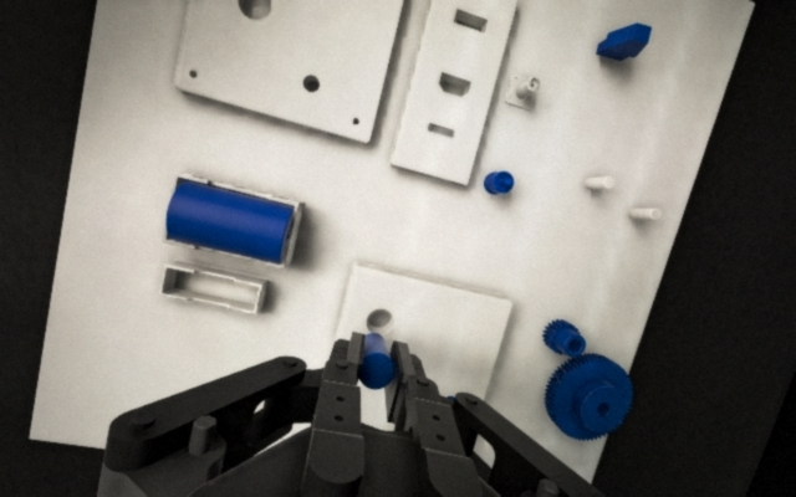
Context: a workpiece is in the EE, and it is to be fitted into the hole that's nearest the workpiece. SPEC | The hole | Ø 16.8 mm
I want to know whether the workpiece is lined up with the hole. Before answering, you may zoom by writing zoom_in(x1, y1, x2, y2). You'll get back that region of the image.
zoom_in(290, 270, 450, 430)
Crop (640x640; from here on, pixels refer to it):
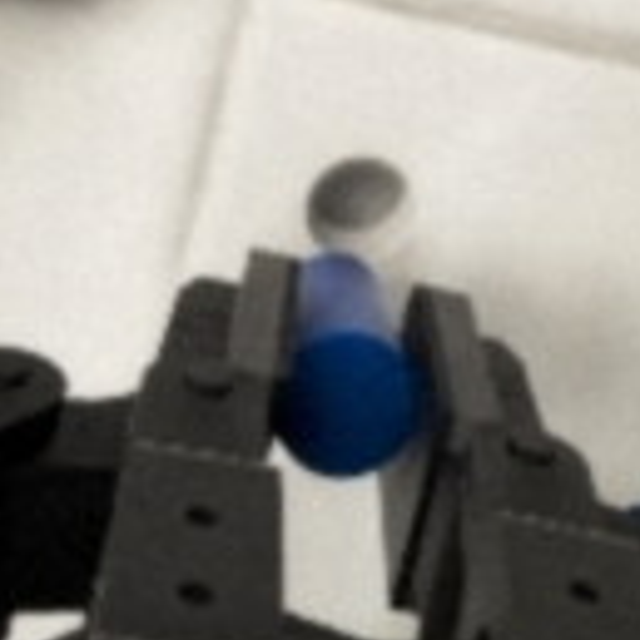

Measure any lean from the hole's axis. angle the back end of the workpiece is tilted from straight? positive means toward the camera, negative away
+11°

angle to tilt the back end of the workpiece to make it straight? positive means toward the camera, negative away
-11°

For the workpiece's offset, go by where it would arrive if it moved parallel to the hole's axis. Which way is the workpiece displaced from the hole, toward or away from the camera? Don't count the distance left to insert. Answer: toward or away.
away

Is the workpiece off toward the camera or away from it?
away

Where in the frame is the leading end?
(331, 307)

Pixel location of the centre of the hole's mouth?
(360, 210)

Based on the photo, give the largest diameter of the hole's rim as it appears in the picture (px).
109

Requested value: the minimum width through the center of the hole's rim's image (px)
103

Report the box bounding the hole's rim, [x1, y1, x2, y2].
[306, 158, 414, 262]

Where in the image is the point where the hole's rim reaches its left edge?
(306, 220)

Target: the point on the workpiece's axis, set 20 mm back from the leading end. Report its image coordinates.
(335, 341)

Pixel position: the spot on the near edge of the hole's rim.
(352, 159)

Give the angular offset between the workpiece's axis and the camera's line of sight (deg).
12

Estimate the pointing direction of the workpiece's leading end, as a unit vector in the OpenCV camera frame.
[-0.10, 0.06, 0.99]

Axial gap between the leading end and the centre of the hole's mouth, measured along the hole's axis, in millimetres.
13.6 mm

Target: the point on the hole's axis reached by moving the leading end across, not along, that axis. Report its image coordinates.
(367, 243)

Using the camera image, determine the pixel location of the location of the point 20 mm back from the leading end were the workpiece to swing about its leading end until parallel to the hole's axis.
(338, 370)

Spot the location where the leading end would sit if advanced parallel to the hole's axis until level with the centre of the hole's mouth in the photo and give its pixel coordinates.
(327, 271)

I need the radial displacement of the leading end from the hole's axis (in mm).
11.0
